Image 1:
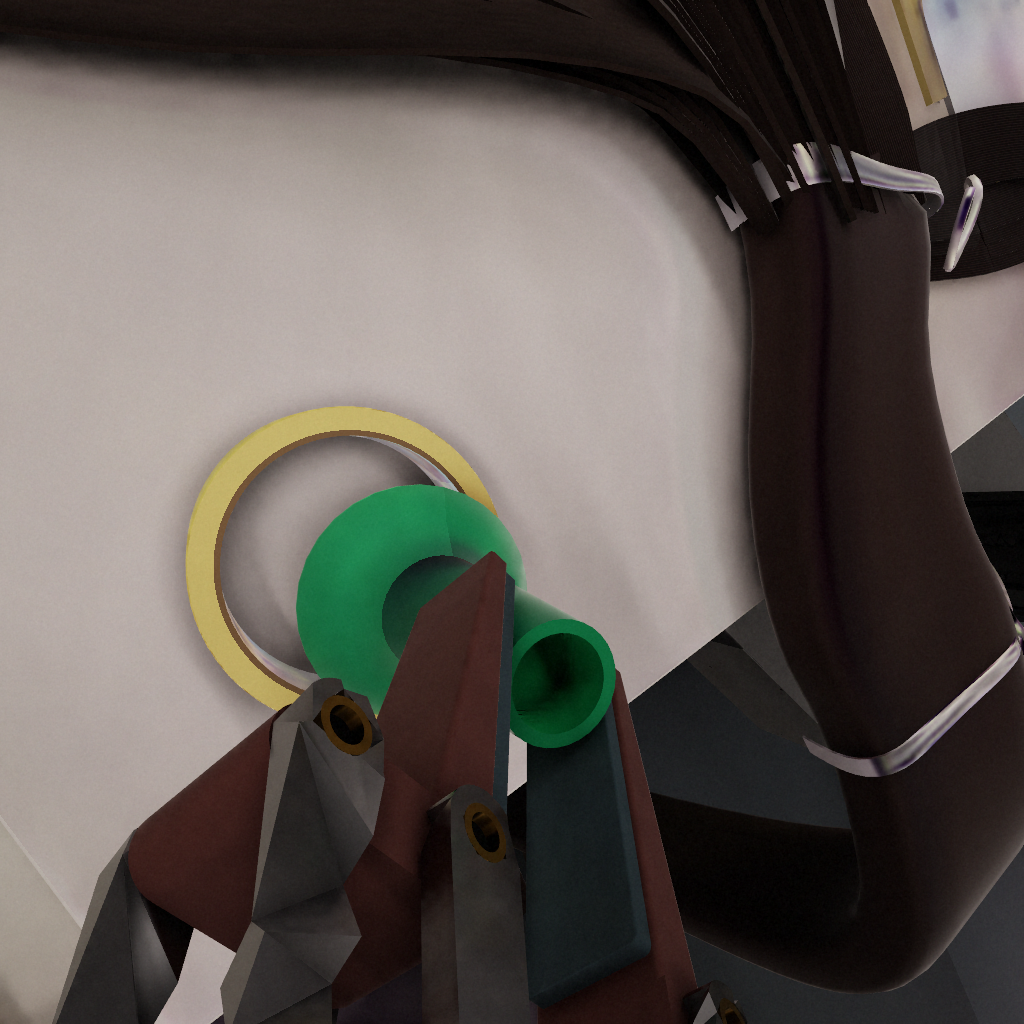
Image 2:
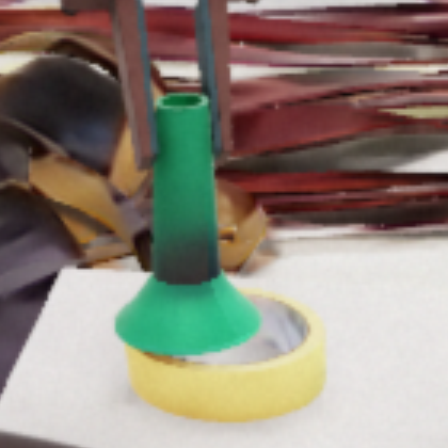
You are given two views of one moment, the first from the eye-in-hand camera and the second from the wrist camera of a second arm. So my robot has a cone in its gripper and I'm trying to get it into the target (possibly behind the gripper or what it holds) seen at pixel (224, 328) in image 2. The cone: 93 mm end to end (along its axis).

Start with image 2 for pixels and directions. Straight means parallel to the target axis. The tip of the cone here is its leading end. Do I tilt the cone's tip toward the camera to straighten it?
No.
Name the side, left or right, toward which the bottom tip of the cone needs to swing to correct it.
left
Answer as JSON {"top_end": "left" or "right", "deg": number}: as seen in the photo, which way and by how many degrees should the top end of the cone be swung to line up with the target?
{"top_end": "right", "deg": 2}
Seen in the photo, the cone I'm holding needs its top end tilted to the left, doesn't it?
No
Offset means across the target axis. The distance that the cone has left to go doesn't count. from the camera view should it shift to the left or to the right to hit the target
to the right
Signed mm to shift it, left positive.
-17 mm
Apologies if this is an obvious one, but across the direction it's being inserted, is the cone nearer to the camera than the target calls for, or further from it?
nearer
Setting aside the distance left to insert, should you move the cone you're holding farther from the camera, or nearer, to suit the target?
Farther
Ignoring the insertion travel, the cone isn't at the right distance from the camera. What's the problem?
It's too close to the camera.
